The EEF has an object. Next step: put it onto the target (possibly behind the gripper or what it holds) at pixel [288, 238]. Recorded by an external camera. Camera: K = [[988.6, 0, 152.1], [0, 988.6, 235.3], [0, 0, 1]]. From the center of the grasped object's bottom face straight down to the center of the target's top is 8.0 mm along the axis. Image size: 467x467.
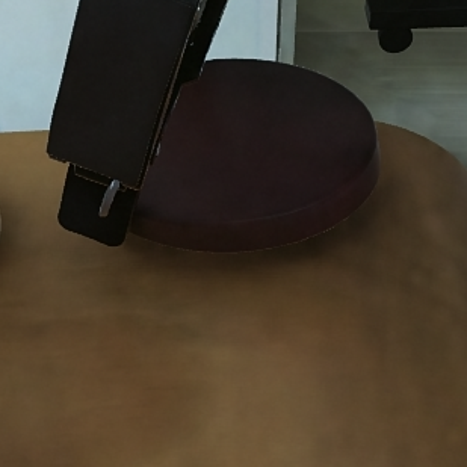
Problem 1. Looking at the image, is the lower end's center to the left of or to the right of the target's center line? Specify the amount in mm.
19.8 mm left
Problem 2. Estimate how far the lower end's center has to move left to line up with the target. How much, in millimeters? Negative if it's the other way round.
-19.8
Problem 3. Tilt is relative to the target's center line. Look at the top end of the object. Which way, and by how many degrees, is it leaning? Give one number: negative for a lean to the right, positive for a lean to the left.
+1.9°
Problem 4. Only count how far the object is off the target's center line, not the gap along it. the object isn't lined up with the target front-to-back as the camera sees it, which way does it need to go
forward, toward the camera
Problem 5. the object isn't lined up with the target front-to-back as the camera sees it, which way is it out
back, away from the camera
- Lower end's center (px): (230, 163)
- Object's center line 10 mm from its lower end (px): (229, 139)
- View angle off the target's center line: 48.2°
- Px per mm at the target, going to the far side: 2.0
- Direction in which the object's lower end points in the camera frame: [0.09, 0.75, 0.65]
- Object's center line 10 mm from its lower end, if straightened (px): (230, 140)
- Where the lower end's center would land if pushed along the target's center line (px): (230, 181)
